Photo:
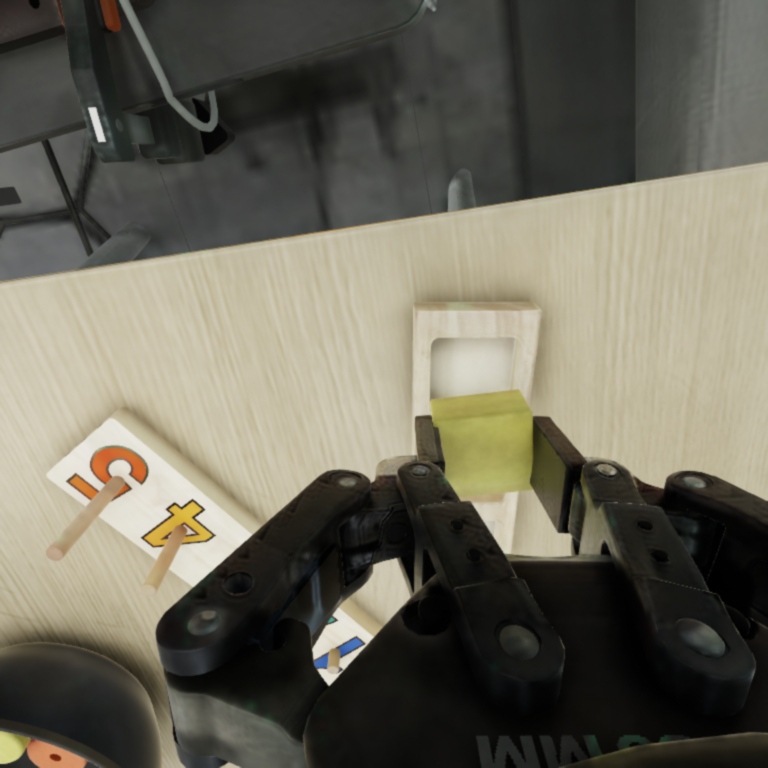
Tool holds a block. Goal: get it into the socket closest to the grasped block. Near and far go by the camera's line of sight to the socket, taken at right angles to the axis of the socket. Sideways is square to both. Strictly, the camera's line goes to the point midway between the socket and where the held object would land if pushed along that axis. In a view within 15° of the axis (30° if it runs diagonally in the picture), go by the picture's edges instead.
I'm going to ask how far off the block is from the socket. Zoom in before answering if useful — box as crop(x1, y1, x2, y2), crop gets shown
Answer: crop(360, 310, 570, 520)
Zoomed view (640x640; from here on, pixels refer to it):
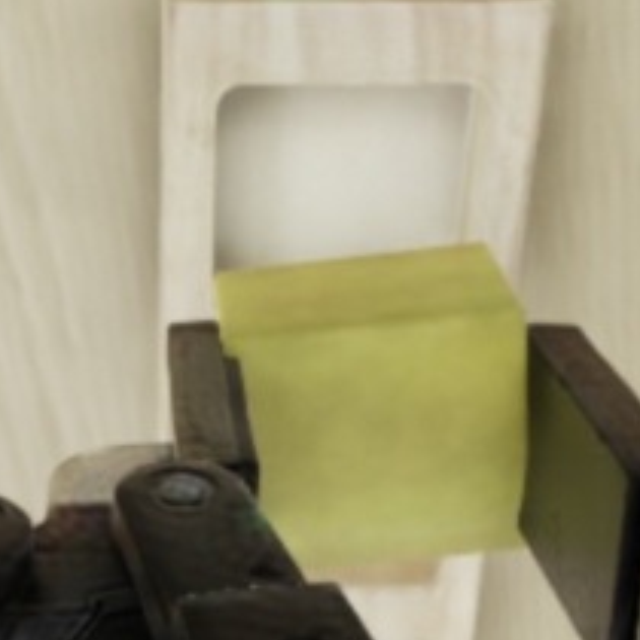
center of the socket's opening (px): [346, 207]
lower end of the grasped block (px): [356, 369]
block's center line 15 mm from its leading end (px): [378, 440]
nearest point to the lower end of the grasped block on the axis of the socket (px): [418, 378]
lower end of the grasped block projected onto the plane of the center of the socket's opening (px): [297, 200]

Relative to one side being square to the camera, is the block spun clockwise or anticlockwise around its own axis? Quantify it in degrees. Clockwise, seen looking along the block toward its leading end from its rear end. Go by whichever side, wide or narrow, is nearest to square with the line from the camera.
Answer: clockwise, 11°

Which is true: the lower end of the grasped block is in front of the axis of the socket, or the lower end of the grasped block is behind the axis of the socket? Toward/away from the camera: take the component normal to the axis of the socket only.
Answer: in front

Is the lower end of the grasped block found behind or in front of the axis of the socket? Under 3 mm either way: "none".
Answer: in front

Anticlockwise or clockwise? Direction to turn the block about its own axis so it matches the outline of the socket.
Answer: clockwise

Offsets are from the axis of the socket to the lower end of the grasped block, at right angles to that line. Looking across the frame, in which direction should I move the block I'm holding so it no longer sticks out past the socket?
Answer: To the right.

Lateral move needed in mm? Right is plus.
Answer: 6.3 mm
